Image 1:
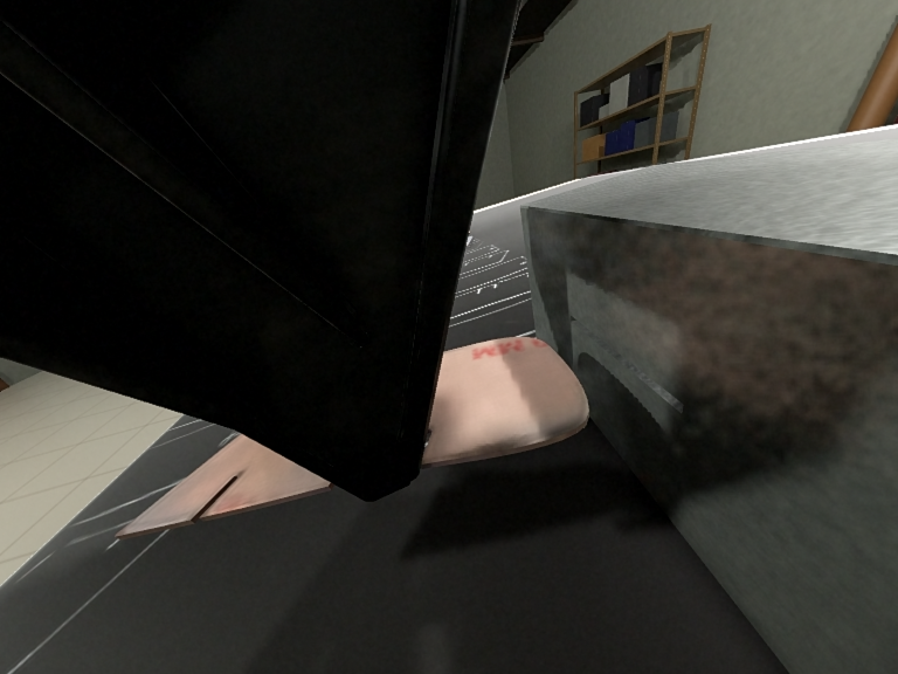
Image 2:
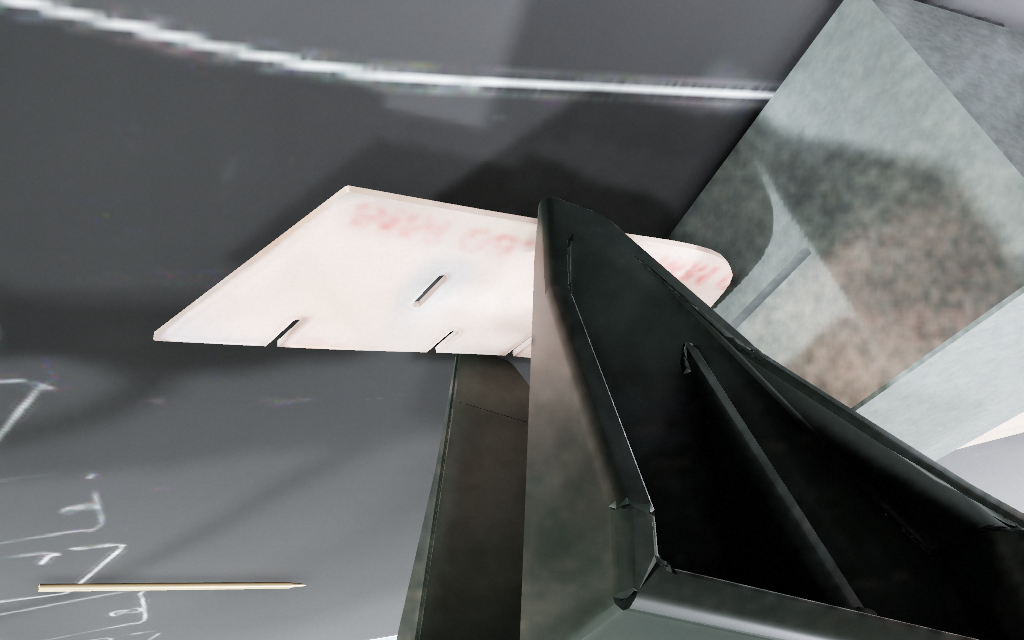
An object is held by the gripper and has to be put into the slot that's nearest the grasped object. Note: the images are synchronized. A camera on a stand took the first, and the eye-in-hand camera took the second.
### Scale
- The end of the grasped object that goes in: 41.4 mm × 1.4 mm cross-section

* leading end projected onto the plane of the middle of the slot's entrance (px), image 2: (748, 314)
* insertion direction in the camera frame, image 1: [0.96, -0.28, -0.03]
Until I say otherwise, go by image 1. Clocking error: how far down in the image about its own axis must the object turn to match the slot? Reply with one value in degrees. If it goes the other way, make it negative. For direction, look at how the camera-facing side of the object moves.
0
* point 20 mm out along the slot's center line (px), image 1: (536, 373)
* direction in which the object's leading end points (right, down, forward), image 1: [0.96, -0.28, -0.03]
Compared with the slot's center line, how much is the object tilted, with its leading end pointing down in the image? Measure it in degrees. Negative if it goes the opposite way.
0
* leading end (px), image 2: (702, 312)
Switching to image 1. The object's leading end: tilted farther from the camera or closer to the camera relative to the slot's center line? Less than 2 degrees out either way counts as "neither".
neither
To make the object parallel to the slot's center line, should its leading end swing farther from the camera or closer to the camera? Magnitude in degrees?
0 degrees
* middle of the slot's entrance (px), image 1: (612, 351)
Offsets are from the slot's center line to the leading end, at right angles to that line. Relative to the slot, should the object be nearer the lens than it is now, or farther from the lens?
Farther
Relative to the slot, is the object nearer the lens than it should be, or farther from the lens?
Nearer
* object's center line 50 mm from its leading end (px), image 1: (378, 416)
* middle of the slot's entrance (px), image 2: (748, 310)
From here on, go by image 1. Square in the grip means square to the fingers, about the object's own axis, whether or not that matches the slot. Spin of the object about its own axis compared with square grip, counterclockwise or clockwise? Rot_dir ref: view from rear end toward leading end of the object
clockwise
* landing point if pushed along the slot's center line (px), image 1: (613, 350)
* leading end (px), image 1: (565, 364)
